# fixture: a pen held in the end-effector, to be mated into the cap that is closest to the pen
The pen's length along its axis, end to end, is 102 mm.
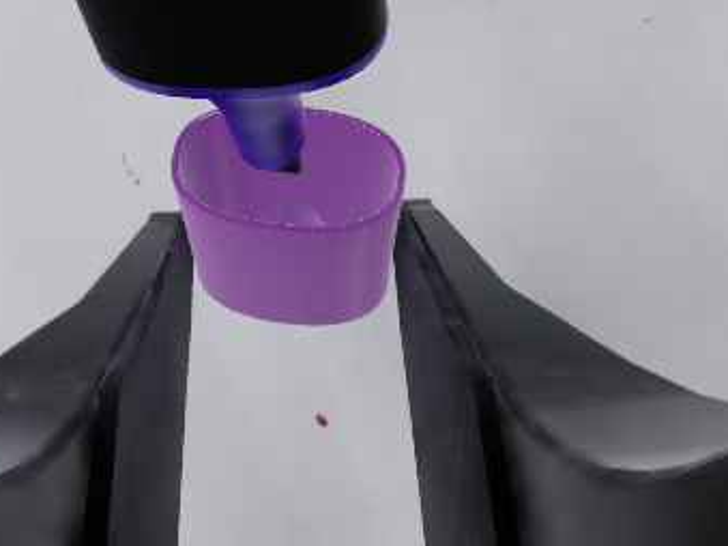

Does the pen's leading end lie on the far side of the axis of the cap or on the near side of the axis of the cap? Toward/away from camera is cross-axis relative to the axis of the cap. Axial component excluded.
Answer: near side
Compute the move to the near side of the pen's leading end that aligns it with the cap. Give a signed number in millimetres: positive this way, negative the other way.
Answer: -1.8
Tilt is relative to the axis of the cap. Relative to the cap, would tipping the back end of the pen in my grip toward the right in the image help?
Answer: Yes
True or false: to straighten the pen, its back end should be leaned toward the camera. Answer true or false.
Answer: true
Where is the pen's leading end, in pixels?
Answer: (281, 170)
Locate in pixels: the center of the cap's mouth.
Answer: (287, 165)
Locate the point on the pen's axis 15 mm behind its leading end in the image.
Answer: (260, 93)
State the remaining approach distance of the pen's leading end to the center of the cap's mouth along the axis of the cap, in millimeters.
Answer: 2.1 mm
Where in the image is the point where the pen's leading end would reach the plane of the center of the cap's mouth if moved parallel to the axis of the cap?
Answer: (281, 179)
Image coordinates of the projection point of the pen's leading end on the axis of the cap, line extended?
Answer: (287, 156)
